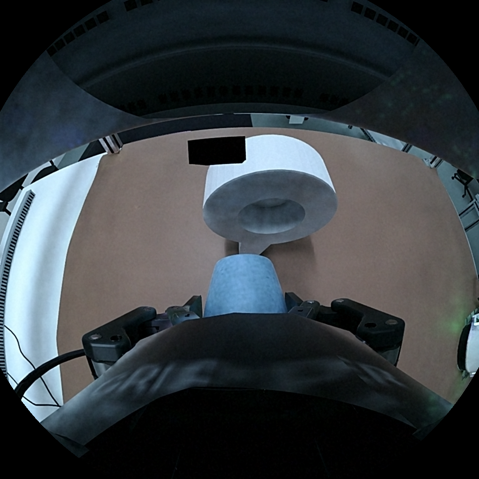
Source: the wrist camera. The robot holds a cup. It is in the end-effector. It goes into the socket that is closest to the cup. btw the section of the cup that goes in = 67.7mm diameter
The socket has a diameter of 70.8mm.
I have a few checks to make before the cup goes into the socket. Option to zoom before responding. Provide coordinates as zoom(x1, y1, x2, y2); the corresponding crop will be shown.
zoom(110, 130, 350, 370)
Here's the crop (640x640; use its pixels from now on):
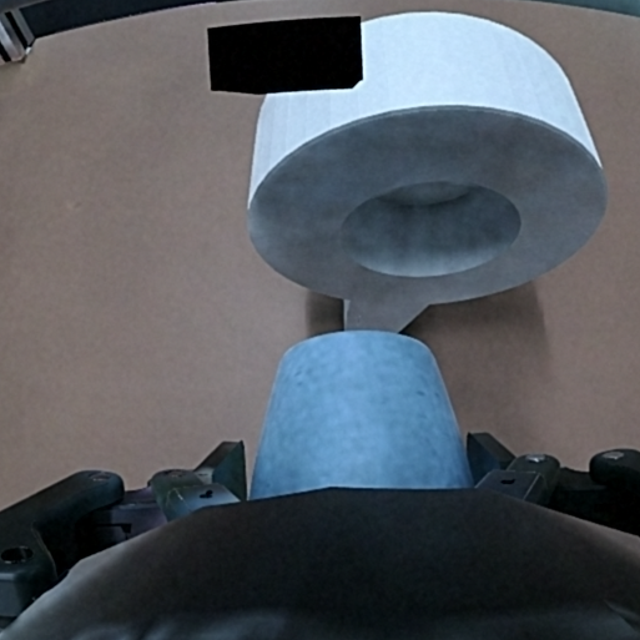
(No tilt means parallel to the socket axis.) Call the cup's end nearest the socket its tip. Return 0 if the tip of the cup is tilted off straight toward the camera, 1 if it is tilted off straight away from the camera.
1
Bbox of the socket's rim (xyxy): [339, 181, 521, 276]
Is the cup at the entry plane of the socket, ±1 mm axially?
No
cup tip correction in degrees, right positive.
2
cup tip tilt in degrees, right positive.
-2
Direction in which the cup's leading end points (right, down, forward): [-0.03, -0.85, 0.52]
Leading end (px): (356, 362)
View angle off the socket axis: 60°
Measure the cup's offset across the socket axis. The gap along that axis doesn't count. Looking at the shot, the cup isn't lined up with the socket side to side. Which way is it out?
Left
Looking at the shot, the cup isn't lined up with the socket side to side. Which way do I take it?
Right
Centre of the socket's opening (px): (430, 236)
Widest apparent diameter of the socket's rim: 183 px
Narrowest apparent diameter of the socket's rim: 93 px
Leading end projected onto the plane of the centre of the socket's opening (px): (353, 238)
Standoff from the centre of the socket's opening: 49 mm
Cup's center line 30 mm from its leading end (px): (360, 447)
